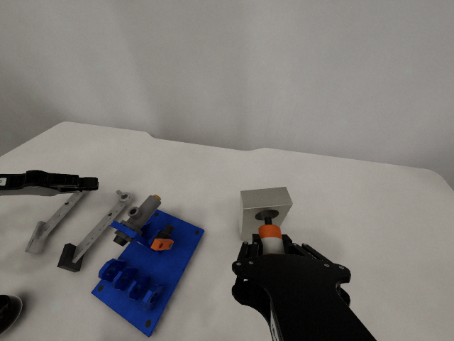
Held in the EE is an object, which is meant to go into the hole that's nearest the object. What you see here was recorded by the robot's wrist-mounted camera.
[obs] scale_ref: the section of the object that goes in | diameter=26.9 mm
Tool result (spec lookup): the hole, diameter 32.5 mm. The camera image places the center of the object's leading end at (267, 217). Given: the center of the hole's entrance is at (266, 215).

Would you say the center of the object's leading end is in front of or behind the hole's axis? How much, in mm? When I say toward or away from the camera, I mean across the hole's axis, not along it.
Hard to tell from this view: somewhere between 13.0 mm in front and 1.0 mm behind. A closer look or another angle would help.

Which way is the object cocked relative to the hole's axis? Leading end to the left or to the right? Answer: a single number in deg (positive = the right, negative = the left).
8

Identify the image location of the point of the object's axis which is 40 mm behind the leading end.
(272, 251)

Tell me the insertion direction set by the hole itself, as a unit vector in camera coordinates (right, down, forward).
[-0.08, -0.75, 0.66]

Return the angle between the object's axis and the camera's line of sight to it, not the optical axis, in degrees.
68°

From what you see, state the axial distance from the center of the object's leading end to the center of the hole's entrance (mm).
4.6 mm

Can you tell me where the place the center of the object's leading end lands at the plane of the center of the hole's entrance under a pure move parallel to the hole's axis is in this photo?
(266, 214)

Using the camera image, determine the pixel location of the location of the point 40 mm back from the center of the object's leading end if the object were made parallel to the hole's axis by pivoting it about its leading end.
(276, 251)
